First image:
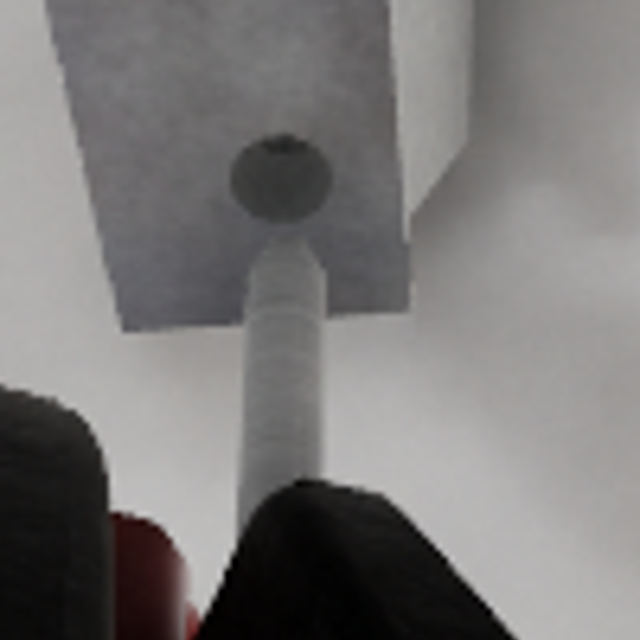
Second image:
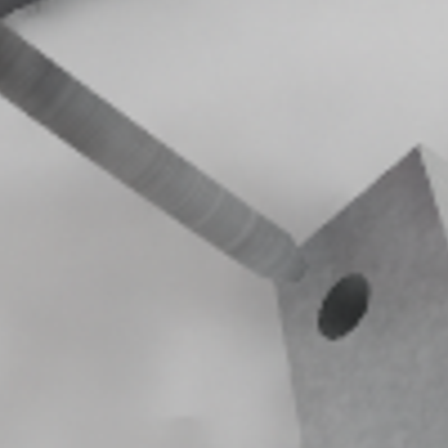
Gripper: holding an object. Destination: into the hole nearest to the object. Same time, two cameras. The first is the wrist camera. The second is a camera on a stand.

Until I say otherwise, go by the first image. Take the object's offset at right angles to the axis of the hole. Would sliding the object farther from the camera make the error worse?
Yes

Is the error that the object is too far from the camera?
Yes

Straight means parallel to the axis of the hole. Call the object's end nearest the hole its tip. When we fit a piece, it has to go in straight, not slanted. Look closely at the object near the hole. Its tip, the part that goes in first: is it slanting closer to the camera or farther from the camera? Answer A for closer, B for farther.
A

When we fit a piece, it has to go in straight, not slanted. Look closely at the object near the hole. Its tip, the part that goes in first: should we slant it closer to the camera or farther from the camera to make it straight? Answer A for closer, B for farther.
B
